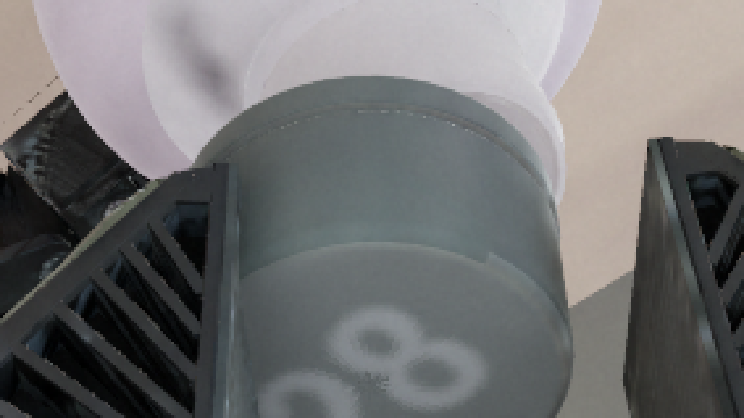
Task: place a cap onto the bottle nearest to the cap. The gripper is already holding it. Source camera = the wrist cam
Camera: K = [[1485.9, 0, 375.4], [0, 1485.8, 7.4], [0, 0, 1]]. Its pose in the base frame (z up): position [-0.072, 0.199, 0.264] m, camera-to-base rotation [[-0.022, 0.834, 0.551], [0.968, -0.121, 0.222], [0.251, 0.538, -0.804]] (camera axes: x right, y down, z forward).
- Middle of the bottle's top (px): [433, 201]
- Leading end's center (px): [366, 222]
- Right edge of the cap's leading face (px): [549, 175]
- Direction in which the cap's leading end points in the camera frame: [-0.03, -0.57, 0.82]
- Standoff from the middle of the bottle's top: 3.9 mm
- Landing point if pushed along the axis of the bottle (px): [354, 191]
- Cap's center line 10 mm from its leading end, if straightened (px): [398, 308]
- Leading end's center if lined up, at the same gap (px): [447, 231]

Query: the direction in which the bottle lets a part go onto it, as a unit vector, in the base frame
[0.00, 0.00, -1.00]

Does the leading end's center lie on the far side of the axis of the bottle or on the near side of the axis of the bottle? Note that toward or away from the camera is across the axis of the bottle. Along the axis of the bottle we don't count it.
Near side

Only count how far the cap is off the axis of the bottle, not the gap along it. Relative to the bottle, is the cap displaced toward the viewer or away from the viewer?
Toward the viewer

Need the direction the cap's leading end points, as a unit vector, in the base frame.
[-0.02, 0.22, -0.97]
